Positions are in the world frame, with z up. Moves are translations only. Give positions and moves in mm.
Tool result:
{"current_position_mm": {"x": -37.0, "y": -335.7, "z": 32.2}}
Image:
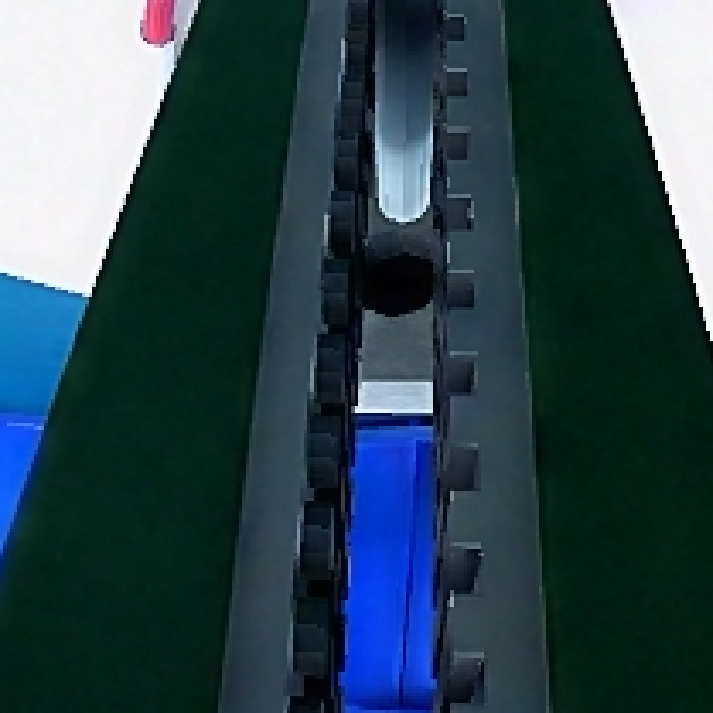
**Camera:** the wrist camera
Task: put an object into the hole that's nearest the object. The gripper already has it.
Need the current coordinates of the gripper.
{"x": -37.0, "y": -335.7, "z": 32.2}
